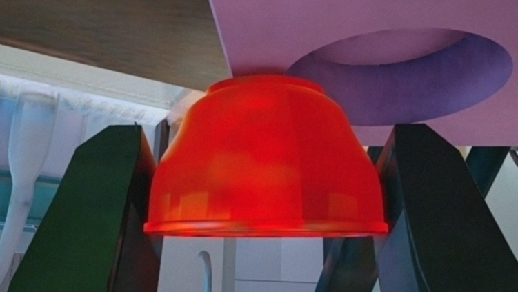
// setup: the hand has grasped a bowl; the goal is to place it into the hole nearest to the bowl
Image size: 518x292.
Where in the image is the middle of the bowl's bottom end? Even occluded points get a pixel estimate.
(264, 96)
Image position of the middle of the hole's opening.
(388, 88)
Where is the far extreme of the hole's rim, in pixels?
(377, 126)
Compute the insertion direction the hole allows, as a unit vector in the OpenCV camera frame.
[0.03, -0.95, 0.31]
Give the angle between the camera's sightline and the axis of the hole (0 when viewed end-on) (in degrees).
66 degrees
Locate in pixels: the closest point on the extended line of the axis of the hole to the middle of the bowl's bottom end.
(388, 94)
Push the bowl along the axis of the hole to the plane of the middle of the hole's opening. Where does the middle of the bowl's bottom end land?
(264, 90)
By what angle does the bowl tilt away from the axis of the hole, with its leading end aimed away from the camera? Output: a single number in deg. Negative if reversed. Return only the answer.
-6
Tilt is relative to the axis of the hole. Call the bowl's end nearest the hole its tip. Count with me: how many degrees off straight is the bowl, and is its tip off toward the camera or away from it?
6 degrees, toward the camera.
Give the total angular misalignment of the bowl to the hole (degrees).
6 degrees
